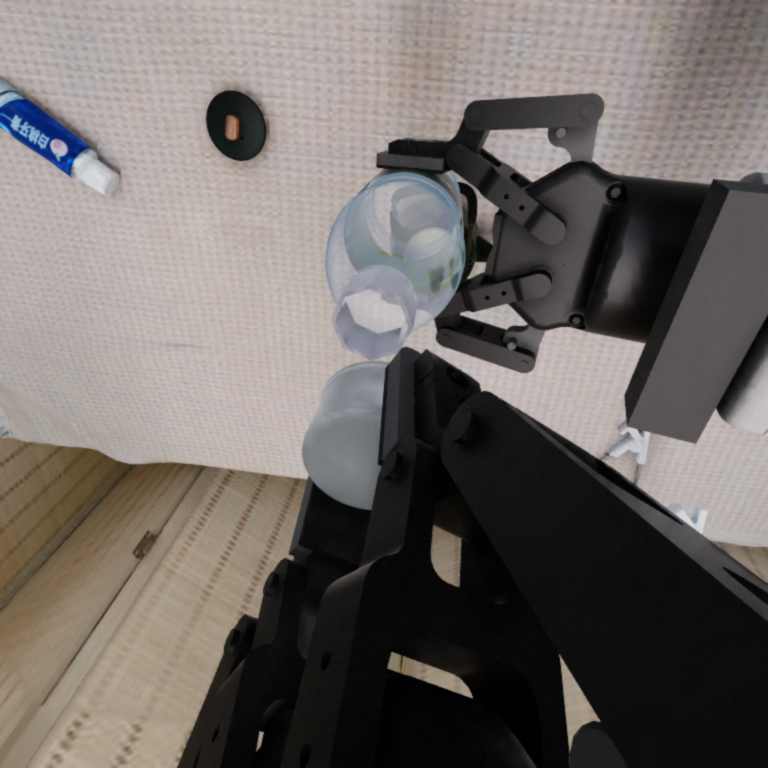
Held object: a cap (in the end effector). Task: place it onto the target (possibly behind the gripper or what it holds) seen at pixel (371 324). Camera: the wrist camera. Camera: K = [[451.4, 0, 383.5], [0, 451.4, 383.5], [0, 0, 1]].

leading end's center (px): (379, 413)
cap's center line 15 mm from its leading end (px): (369, 448)
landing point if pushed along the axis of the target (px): (391, 358)

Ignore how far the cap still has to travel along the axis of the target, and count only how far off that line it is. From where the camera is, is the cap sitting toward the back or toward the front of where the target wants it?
back

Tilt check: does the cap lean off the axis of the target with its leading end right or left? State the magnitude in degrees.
2 deg right
